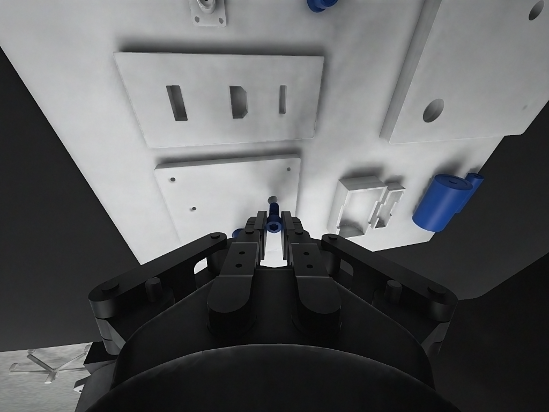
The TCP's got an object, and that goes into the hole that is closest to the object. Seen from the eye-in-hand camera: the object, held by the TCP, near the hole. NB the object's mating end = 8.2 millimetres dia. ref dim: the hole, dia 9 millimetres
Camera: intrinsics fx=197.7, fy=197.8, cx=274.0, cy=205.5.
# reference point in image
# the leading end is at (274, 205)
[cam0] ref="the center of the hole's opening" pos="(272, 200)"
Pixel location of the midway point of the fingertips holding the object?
(273, 225)
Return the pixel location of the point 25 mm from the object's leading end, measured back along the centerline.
(273, 224)
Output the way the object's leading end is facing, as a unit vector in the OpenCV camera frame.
[0.00, -0.60, 0.80]
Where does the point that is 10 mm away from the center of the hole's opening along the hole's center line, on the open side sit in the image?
(275, 206)
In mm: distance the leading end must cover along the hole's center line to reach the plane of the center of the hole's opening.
5.0 mm
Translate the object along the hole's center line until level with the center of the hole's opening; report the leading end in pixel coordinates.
(272, 202)
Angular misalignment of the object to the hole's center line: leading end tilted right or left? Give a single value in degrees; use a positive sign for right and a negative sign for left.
12.1
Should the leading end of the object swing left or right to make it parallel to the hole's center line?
Left
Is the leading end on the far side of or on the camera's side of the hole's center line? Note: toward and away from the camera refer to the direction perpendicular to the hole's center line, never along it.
Far side
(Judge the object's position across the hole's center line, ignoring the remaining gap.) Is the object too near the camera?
No
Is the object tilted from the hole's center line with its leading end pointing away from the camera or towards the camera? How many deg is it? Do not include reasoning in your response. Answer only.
Away, 4.7°
